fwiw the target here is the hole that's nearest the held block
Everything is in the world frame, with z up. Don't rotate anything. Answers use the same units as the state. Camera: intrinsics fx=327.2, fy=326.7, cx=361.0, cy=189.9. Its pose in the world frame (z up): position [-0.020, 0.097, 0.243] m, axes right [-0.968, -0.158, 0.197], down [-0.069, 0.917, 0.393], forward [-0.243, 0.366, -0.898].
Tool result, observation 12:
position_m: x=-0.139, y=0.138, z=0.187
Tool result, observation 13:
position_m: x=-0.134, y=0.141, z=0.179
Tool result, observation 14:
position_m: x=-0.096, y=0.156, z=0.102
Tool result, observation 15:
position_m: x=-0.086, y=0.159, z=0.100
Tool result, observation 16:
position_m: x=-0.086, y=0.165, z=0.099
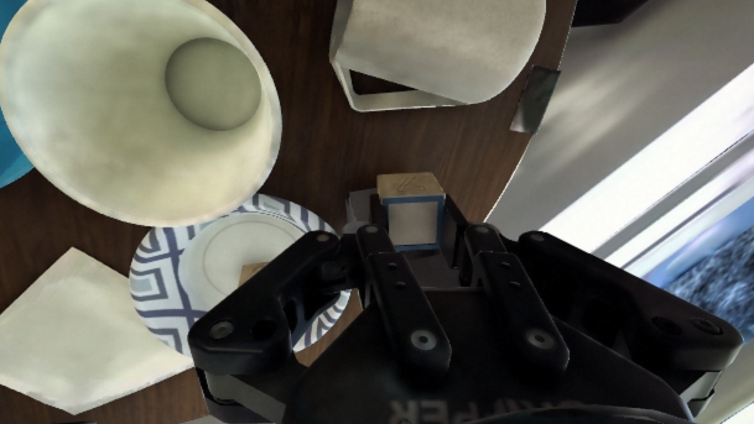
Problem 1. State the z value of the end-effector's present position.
0.099 m
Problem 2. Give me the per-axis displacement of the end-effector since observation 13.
x=0.048, y=0.024, z=-0.080
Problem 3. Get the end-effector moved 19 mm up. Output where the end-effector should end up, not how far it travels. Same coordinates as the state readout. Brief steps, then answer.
Now at x=-0.086, y=0.165, z=0.099
Move by x=0.000, y=0.000, z=0.019
x: -0.086 + 0.000 = -0.086
y: 0.165 + 0.000 = 0.165
z: 0.099 + 0.019 = 0.118
Final answer: x=-0.086, y=0.165, z=0.118
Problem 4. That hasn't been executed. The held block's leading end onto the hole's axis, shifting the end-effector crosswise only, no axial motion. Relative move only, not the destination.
x=-0.005, y=-0.006, z=-0.017
